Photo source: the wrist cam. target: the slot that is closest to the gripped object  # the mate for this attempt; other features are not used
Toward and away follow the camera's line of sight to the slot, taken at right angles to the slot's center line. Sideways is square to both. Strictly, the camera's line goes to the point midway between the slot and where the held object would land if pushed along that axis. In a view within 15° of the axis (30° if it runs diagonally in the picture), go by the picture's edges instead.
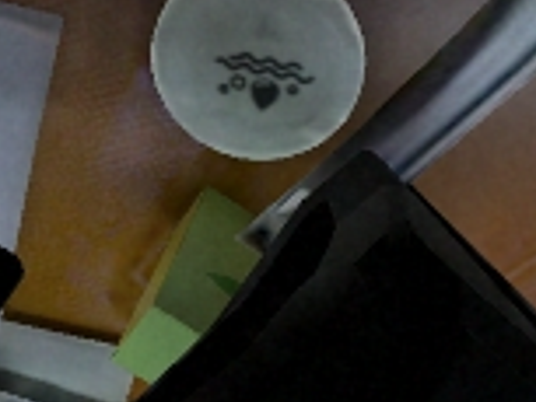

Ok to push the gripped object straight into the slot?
Not yet. Tilt the gripped object's back end 7 degrees left and 3 degrees away from the camera, pivoting on its leading end. Shift the gripped object 5.2 mm away from the camera. Then slide it straight in.

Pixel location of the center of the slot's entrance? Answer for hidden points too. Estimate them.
[244, 294]

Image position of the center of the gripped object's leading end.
[269, 263]

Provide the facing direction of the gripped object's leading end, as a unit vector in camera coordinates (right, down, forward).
[-0.65, 0.68, 0.34]

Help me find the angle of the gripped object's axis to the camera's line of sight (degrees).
54

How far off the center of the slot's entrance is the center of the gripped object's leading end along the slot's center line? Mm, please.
12.2 mm

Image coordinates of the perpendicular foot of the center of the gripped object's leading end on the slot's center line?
[279, 251]

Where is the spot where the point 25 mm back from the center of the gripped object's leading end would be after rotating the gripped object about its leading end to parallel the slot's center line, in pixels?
[348, 165]

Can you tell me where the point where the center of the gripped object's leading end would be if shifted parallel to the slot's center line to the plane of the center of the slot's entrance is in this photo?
[233, 308]
